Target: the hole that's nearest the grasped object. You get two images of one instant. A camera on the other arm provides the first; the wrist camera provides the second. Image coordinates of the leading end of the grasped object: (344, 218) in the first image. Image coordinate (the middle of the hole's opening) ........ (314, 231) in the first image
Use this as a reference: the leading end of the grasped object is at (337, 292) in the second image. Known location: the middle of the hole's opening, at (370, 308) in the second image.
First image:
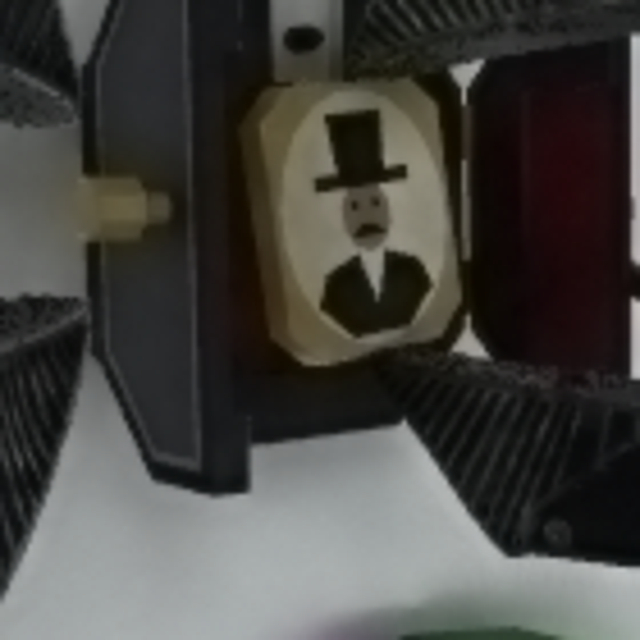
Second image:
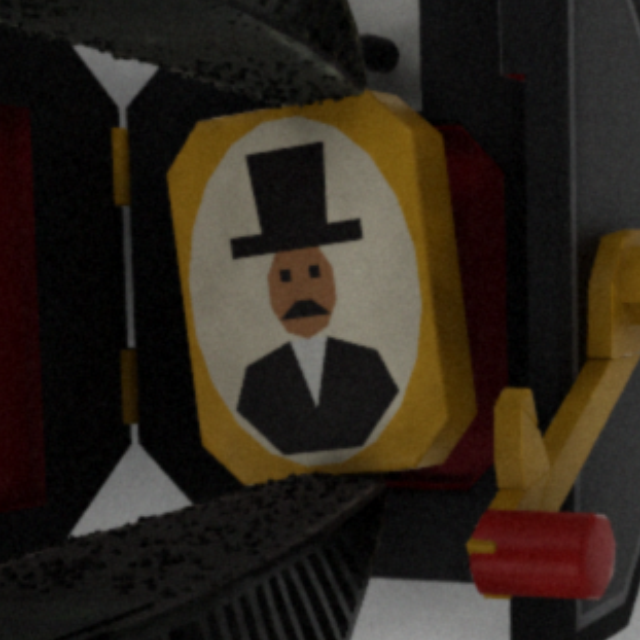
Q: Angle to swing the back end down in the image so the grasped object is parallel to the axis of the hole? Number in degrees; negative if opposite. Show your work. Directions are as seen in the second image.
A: Leading end at (337, 292)
10 mm back along its center line: (286, 292)
If it were straight, that would be at (291, 293)
The difference has a component of 1.8 px up in the image
At about 7.96 px/mm, that's 1.8 / 7.96 = 0.2 mm
Its back end leans asin(0.2 / 10) = 1° that way, so its leading end points down in the image
=> 1
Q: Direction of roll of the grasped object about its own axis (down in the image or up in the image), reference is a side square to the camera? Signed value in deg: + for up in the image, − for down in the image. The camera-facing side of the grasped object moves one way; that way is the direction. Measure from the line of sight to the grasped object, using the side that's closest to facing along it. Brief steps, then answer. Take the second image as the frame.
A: Across its leading end, its midline runs from (314, 111) to (360, 471)
Square to the camera, that would run from (333, 109) to (342, 472)
So it's rolled about 7° up in the image
=> 7
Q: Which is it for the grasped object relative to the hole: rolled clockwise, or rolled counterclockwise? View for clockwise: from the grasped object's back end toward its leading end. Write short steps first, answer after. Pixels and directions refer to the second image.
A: Across its leading end, its midline runs from (314, 111) to (360, 471)
Matched to the hole, that would run from (335, 109) to (340, 472)
So it's rolled about 8° counterclockwise
=> Counterclockwise
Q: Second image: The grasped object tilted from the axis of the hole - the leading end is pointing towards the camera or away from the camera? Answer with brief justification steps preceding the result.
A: If it were straight, the grasped object would be seen about 33° from end-on
It's seen about 37° from end-on
Its back end leans 37 - 33 = 4° away from the camera, so its leading end points towards the camera
=> Towards
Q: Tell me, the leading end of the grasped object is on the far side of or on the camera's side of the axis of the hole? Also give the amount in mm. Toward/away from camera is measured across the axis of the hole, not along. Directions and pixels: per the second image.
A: 0.5 mm to the camera's side
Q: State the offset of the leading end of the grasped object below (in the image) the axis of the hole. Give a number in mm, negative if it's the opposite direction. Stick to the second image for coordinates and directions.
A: -2.4
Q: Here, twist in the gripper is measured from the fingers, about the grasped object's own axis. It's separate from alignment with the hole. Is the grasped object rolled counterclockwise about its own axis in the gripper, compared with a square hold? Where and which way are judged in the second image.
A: Yes
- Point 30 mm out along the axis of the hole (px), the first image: (424, 231)
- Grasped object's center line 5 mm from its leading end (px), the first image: (360, 217)
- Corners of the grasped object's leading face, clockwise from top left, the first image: (231, 92), (410, 75), (444, 330), (273, 371)
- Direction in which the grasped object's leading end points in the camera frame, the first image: [-0.67, -0.03, 0.74]
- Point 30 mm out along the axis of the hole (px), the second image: (228, 316)
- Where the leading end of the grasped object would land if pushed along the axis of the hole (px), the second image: (372, 291)
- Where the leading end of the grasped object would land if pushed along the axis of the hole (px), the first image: (315, 218)
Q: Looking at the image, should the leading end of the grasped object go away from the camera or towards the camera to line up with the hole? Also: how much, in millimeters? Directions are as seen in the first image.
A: 0.4 mm towards
